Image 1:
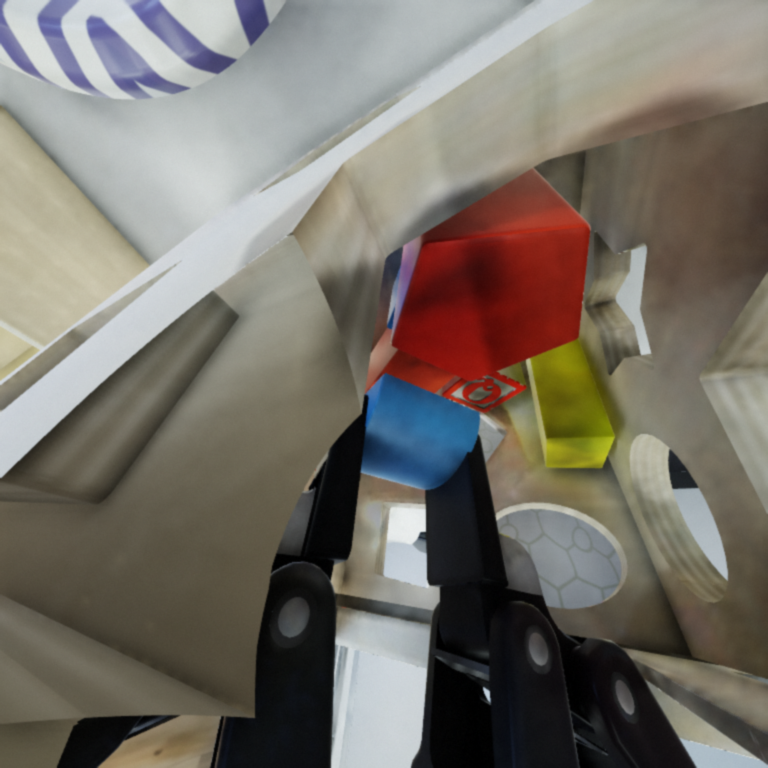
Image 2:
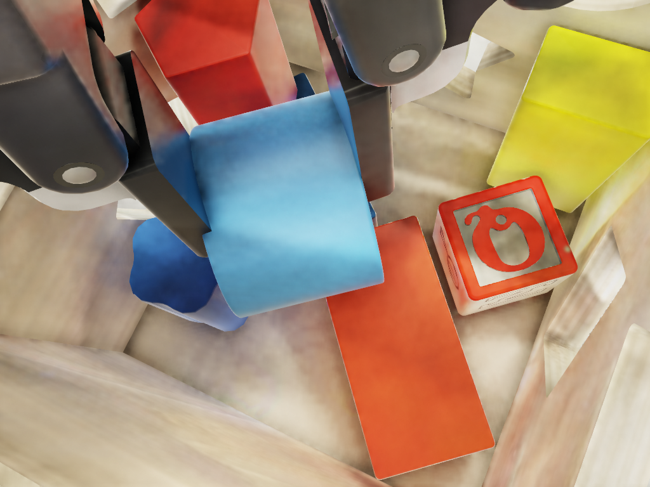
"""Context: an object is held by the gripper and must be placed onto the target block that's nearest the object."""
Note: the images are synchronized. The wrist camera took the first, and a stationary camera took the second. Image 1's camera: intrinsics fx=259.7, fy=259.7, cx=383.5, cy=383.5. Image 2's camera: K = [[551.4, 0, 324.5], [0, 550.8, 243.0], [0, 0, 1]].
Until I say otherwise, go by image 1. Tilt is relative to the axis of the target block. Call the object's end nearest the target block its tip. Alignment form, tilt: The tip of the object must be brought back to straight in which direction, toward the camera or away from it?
The tip must be brought back 4° away from the camera.
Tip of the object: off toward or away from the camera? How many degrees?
Toward, 4°
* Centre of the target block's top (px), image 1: x=400, y=392
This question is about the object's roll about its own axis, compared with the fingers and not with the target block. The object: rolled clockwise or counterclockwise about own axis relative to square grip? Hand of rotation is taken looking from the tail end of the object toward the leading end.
Clockwise
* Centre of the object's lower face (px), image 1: x=396, y=421
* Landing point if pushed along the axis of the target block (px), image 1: x=403, y=344
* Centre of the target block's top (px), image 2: x=397, y=339
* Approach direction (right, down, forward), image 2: [0.13, 0.27, 0.95]
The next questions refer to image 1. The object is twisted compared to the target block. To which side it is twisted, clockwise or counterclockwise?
Clockwise
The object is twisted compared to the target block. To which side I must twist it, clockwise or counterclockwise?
Counterclockwise
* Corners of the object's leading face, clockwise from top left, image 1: x=384, y=372, x=480, y=412, x=403, y=451, x=331, y=428
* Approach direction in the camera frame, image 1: [0.11, -0.78, 0.61]
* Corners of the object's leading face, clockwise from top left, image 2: x=202, y=132, x=336, y=97, x=385, y=282, x=238, y=318
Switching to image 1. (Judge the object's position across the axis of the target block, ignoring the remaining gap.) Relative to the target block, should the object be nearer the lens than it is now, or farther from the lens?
Farther
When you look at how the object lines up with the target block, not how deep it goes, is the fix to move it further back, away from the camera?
Yes
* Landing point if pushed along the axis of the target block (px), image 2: x=314, y=248
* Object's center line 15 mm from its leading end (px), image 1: x=390, y=468
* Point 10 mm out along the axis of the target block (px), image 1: x=398, y=409
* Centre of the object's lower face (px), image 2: x=289, y=204
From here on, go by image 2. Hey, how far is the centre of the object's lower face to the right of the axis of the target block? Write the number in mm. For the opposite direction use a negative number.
-21.6
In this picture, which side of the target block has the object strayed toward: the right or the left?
It has strayed toward the left.
